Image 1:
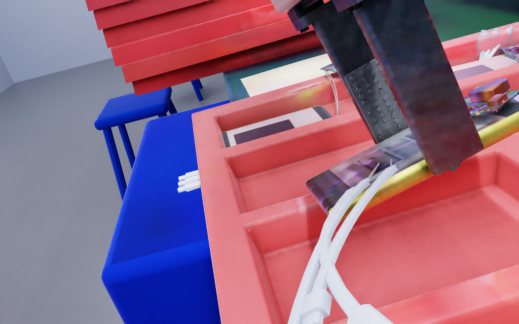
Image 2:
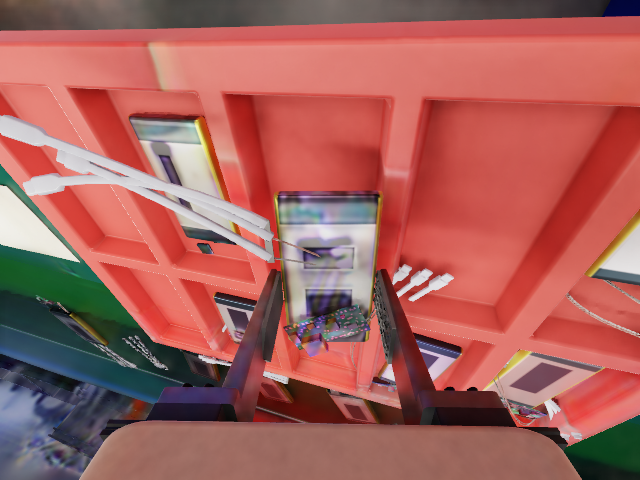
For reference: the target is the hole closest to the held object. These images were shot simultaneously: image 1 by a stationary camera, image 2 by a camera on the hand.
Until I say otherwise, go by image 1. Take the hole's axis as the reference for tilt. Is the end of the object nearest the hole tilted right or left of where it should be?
right
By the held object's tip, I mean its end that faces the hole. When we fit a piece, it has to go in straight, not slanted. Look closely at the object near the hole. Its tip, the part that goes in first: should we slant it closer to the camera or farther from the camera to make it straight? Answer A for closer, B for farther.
B
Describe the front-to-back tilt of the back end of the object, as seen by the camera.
Leaning away from the camera
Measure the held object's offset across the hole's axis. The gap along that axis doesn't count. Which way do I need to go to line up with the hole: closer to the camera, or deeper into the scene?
Closer to the camera.
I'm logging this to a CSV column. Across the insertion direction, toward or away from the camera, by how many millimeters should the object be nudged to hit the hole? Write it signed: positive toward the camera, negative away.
22.3
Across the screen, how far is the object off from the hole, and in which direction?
4.8 mm to the right
